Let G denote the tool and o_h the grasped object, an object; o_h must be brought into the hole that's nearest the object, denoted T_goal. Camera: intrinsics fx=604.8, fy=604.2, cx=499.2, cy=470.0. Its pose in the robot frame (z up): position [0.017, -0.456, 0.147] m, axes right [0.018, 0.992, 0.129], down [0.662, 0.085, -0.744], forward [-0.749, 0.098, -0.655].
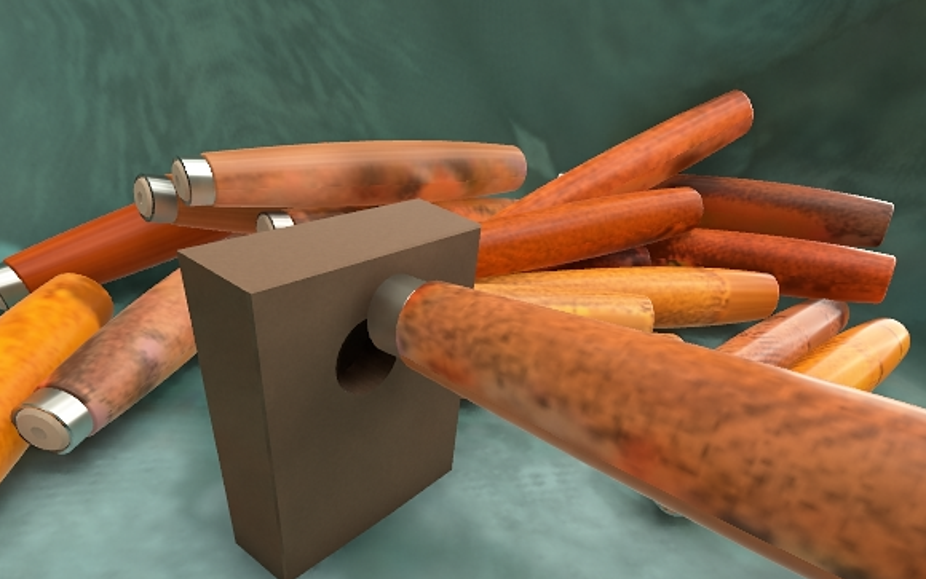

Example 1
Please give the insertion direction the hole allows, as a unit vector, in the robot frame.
[-0.63, -0.78, 0.00]

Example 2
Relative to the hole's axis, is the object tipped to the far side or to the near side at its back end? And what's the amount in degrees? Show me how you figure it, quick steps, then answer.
Leading end at (391, 311)
50 mm back along its center line: (583, 387)
If it were straight, that would be at (578, 410)
The difference has a component of 6.0 px to the near side
At about 1.83 px/mm, that's 6.0 / 1.83 = 3.3 mm
Its back end leans asin(3.3 / 50) = 4° that way, so its leading end points to the far side
=> 4° to the near side

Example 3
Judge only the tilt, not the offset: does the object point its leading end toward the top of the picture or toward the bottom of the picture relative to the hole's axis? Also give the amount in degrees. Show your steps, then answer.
Leading end at (391, 311)
50 mm back along its center line: (583, 387)
If it were straight, that would be at (578, 410)
The difference has a component of 21.6 px toward the top of the picture
At about 5.37 px/mm, that's 21.6 / 5.37 = 4.0 mm
Its back end leans asin(4.0 / 50) = 5° that way, so its leading end points toward the bottom of the picture
=> 5° down

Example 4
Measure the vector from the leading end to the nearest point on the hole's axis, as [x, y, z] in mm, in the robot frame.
[4.1, -3.3, -10.3]

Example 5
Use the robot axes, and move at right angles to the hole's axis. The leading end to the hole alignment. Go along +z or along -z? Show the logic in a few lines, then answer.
Move toward the bottom of the picture ≈ 11.3 mm, along [0.49, -0.40, -0.78]
Move to the far side ≈ 2.5 mm, along [-0.60, 0.49, -0.63]
z: 11.3 × -0.78 + 2.5 × -0.63 = -10.4 mm
=> -z

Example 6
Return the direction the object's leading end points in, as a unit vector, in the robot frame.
[-0.62, -0.78, -0.10]

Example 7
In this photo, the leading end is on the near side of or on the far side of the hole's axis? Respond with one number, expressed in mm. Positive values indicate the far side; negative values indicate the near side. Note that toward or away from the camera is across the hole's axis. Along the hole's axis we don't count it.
-2.5

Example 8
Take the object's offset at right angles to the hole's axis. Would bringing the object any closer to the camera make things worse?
Yes

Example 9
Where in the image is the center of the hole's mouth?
(369, 356)

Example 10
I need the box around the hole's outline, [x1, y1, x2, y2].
[335, 315, 399, 394]

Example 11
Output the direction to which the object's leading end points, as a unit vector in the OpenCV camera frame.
[-0.79, -0.40, 0.46]

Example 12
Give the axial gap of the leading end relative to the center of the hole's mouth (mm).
1.8

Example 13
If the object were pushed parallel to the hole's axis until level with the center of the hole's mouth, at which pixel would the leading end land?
(385, 308)

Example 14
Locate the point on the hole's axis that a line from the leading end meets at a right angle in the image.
(374, 359)
